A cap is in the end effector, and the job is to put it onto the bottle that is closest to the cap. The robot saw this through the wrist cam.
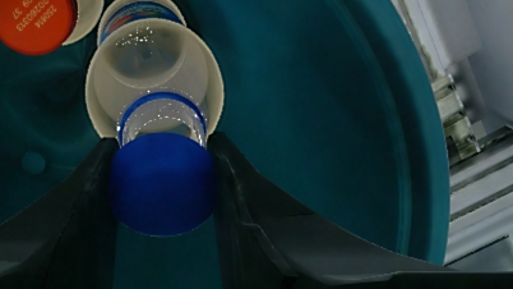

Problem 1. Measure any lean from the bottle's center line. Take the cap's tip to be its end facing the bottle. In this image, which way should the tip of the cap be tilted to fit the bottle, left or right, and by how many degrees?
Left, 6 degrees
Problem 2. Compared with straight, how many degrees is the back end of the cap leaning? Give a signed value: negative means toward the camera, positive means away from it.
+16°
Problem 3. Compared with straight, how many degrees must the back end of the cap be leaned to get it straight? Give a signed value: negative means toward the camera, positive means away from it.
-16°
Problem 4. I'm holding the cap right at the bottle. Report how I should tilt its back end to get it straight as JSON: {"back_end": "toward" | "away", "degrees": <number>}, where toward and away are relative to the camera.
{"back_end": "toward", "degrees": 16}
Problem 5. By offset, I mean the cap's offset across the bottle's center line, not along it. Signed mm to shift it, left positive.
-2 mm
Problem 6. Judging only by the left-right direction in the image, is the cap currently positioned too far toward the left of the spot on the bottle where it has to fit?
Yes
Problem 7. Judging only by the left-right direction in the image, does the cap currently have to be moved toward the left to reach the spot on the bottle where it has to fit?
No
